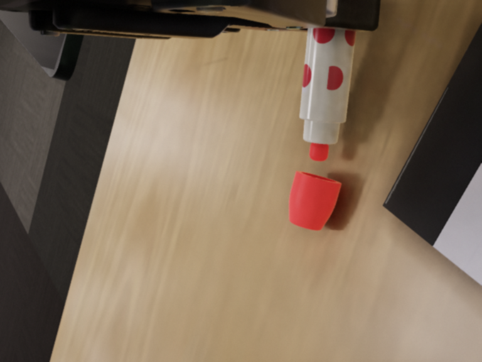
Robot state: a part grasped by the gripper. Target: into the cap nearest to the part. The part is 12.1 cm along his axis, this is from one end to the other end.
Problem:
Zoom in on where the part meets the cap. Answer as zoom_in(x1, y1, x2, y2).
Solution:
zoom_in(240, 0, 450, 210)
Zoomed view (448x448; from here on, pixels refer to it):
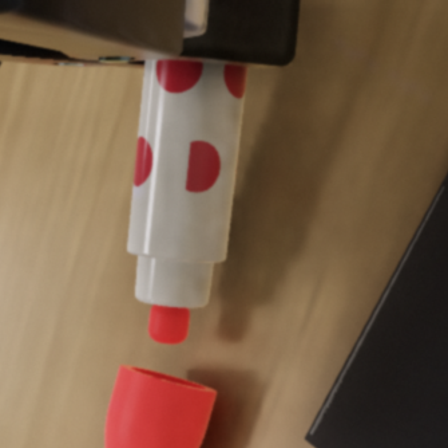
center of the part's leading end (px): (166, 342)
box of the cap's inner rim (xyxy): [130, 367, 205, 389]
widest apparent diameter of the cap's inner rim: 77 px
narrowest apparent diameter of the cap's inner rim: 5 px
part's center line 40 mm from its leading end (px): (191, 106)
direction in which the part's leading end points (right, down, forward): [-0.07, 0.97, 0.21]
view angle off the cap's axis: 86°
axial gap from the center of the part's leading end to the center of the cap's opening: 6 mm
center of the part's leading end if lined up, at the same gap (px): (177, 345)
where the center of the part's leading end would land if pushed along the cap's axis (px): (157, 374)
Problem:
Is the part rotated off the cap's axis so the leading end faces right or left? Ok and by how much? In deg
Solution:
right, 10°
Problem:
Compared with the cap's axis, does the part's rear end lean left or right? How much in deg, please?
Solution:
left, 10°
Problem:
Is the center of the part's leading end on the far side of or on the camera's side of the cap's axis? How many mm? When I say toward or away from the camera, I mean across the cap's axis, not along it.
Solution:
Unclear from this view: probably between 7 mm to the camera's side and 7 mm to the far side. I'd look again from closer, or from another side.
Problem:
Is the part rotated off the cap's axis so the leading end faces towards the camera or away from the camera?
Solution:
away
